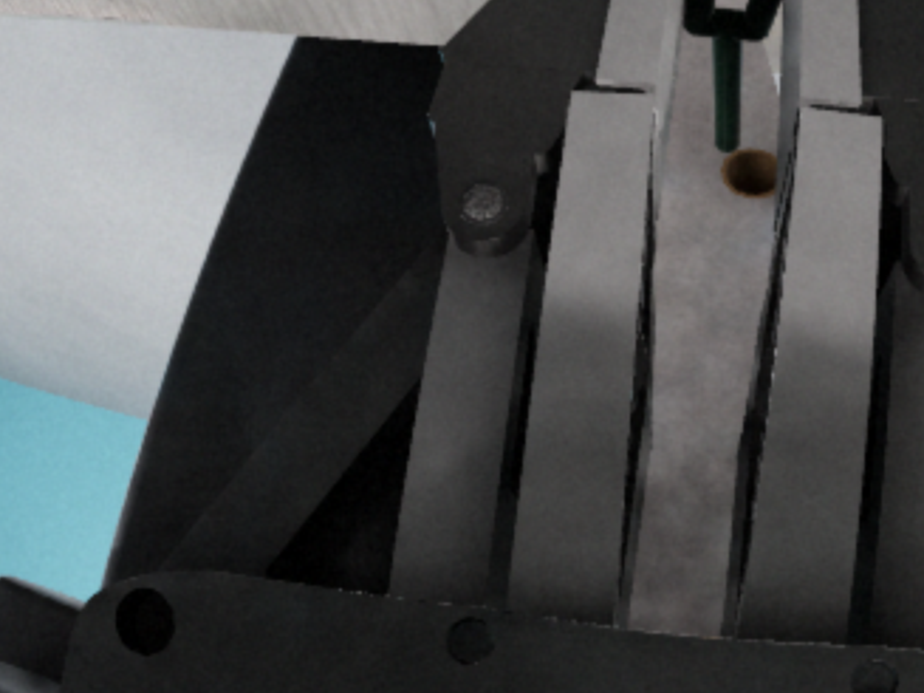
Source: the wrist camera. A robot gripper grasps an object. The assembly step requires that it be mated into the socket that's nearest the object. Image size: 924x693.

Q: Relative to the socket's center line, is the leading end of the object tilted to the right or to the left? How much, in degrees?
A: 0.6 degrees right

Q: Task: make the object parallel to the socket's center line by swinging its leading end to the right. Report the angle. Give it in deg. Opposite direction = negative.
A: -0.6

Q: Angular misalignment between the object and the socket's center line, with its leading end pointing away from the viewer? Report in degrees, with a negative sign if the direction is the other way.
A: -0.1

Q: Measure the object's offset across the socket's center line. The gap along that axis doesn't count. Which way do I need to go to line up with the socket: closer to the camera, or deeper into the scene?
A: Closer to the camera.

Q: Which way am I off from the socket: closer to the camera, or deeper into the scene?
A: Deeper into the scene.
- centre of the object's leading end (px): x=726, y=144
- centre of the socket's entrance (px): x=753, y=173
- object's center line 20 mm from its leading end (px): x=732, y=70
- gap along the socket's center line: 4.2 mm
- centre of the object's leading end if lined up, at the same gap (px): x=755, y=159
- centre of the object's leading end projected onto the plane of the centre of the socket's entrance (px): x=725, y=158
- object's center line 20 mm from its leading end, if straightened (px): x=733, y=70
